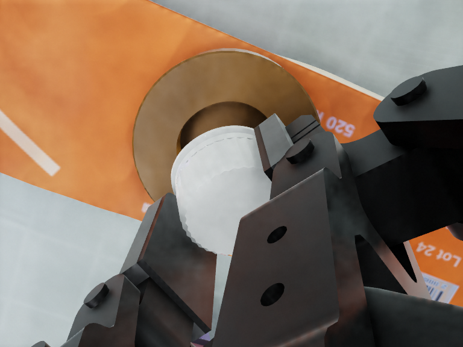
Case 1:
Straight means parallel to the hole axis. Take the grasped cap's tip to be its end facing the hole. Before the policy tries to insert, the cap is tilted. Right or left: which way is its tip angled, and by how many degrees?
Left, 9 degrees
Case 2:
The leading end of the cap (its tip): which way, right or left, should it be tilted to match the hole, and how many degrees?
Right, 9°
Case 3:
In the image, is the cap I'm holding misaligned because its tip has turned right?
No
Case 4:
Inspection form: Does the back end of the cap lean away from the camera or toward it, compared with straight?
The back end leans 11° away from the camera.
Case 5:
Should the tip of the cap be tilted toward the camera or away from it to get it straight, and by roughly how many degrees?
Away from the camera, 11°
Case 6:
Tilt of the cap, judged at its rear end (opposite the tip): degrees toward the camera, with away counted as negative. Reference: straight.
-11°
